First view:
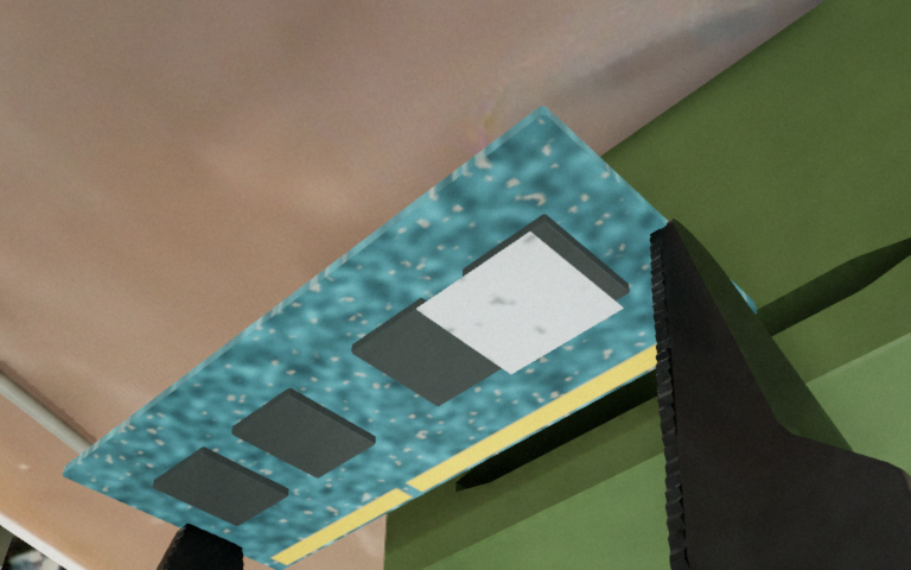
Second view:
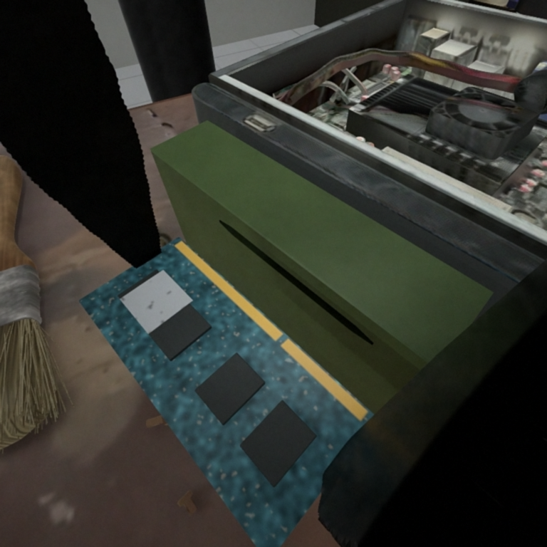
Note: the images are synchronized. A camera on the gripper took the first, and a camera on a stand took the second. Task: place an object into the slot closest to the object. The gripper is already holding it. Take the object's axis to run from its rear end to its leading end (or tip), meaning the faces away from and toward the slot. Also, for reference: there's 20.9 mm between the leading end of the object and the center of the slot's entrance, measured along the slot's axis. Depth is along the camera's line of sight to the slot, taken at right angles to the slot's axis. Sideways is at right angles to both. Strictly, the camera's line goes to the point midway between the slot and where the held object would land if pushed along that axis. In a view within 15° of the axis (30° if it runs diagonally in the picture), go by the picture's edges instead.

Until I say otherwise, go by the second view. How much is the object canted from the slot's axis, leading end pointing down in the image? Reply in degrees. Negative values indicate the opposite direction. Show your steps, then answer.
Leading end at (259, 311)
20 mm back along its center line: (192, 368)
If it were straight, that would be at (193, 369)
The difference has a component of 0.5 px up in the image
At about 4.59 px/mm, that's 0.5 / 4.59 = 0.1 mm
Its rear end leans asin(0.1 / 20) = 0° that way
Final answer: 0
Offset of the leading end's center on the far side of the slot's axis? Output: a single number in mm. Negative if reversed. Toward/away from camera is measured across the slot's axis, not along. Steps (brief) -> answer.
The second view: leading end at (259, 311), slot at (285, 273)
The first view: leading end at (480, 458), slot at (655, 380)
Let g be the gap along the axis, d the offset away from the second view's camera, and s the offset downward in the second view
s ≈ 3.2 mm
In the second view it looks 10.7 mm out along the axis: 0.91 g + 0.42 d - 0.01 s = 10.7
In the first view it looks 18.2 mm across the axis (down is positive): -0.82 d + 0.57 s = 18.2
Solving: g = 21.0 mm, d = -20.0 mm
Final answer: -20.0
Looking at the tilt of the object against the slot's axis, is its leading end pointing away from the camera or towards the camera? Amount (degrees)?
1° away
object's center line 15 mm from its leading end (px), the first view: (378, 397)
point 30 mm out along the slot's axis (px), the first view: (496, 253)
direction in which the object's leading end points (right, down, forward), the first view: [0.69, 0.50, 0.52]
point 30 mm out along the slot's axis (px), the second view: (214, 334)
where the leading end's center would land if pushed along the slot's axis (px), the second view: (315, 262)
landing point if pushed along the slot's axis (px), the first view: (599, 532)
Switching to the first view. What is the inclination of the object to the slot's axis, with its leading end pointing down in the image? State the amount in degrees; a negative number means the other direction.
-1
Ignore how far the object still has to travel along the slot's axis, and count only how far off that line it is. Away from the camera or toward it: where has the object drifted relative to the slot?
Toward it
